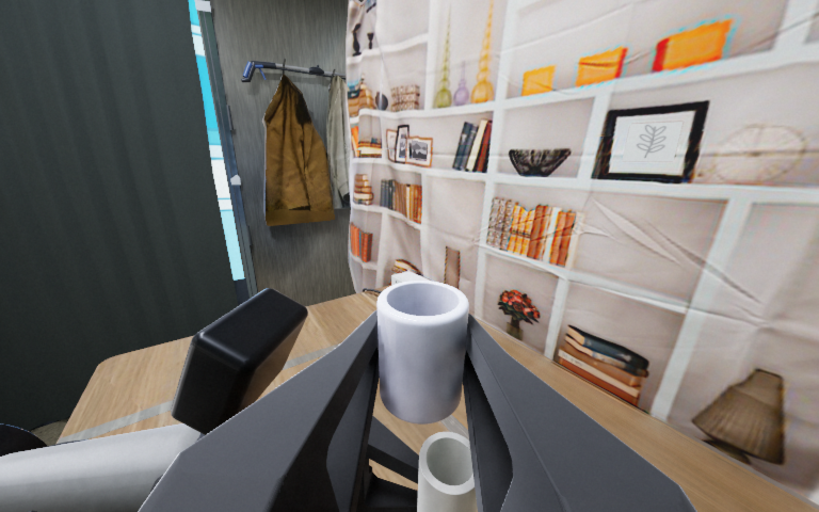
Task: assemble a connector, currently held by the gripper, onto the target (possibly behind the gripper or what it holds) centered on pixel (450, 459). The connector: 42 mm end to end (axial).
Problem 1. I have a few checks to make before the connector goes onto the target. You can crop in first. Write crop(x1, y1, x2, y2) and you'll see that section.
crop(250, 222, 540, 512)
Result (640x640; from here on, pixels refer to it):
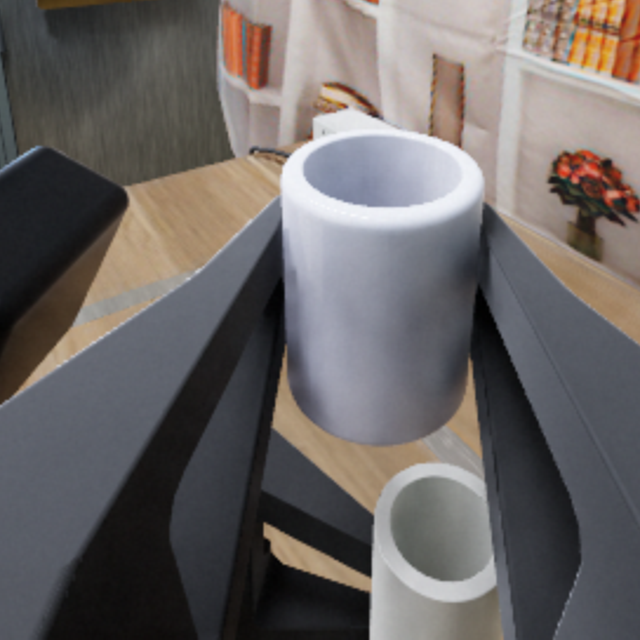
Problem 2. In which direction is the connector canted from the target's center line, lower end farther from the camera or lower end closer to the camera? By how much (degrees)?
farther, 1 degree
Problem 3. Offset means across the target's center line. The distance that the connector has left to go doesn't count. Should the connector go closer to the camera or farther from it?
Closer
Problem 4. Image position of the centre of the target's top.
(442, 523)
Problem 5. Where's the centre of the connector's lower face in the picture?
(376, 370)
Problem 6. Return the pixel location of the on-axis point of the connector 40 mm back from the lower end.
(382, 178)
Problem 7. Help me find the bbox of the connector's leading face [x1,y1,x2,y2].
[287, 310, 467, 450]
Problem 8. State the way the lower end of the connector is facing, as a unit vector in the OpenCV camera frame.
[-0.01, 0.95, 0.31]
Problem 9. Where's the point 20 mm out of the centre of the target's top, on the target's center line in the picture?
(449, 441)
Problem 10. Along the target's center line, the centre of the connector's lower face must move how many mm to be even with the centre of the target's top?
28 mm
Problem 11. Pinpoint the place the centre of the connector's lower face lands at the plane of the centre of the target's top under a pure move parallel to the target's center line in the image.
(373, 483)
